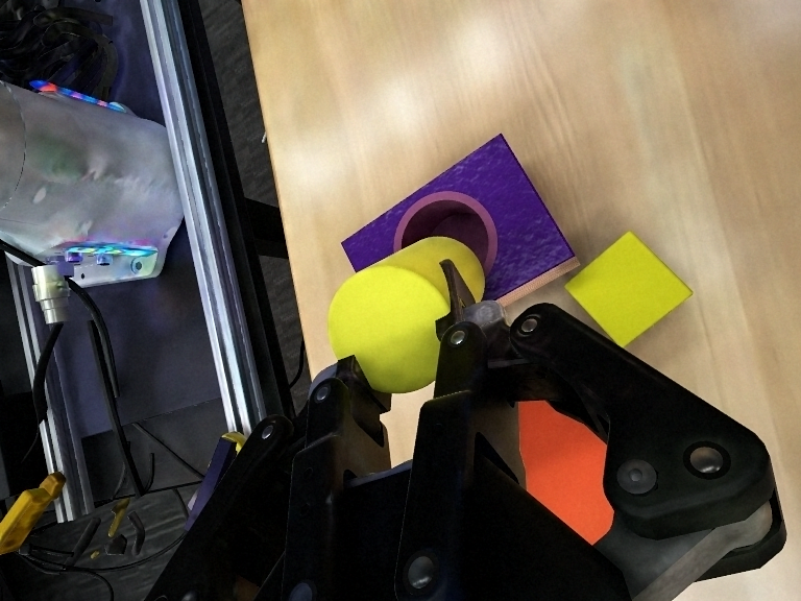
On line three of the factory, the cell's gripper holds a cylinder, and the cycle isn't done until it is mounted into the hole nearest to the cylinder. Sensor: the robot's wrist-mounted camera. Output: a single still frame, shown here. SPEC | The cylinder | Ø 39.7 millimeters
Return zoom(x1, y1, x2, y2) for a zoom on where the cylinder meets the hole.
zoom(240, 110, 530, 400)
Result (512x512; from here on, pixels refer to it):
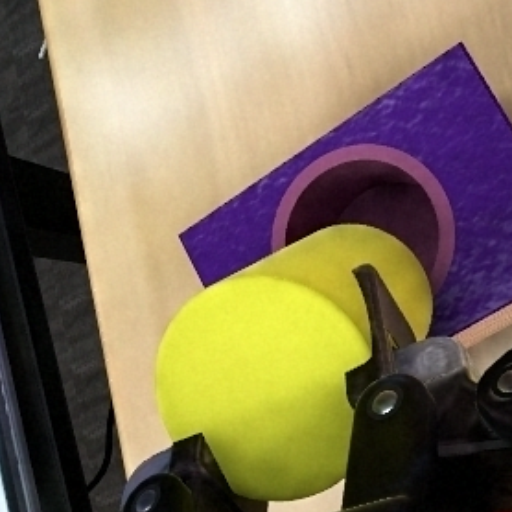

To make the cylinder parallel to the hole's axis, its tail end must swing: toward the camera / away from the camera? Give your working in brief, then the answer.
Leading end at (352, 303)
50 mm back along its center line: (301, 354)
If it were straight, that would be at (274, 293)
The difference has a component of 37.9 px toward the camera
At about 4.78 px/mm, that's 37.9 / 4.78 = 7.9 mm
Its tail end leans asin(7.9 / 50) = 9° that way, so its leading end points away from the camera
So: away

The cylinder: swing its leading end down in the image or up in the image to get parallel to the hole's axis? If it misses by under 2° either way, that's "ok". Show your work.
Leading end at (352, 303)
50 mm back along its center line: (301, 354)
If it were straight, that would be at (274, 293)
The difference has a component of 51.9 px down in the image
At about 5.12 px/mm, that's 51.9 / 5.12 = 10.1 mm
Its tail end leans asin(10.1 / 50) = 12° that way, so its leading end points up in the image
So: down

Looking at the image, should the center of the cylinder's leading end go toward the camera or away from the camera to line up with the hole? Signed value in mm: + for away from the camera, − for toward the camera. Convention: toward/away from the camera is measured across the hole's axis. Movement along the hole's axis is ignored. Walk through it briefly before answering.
Leading end at (352, 303), hole at (359, 239)
Gap along the axis ≈ 6.2 mm
Pushed straight in, it lands at (359, 304)
Its miss has a component of 15.9 px toward the camera
Scale that way ≈ 3.74 px/mm
Offset = 15.9 / 3.74 = 4.3 mm
So: 4.3

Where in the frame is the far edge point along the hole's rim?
(287, 223)

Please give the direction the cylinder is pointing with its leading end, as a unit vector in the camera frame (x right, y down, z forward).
[0.27, -0.23, 0.93]

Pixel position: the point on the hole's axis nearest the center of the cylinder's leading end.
(352, 237)

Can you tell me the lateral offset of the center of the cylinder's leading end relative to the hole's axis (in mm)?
16.5
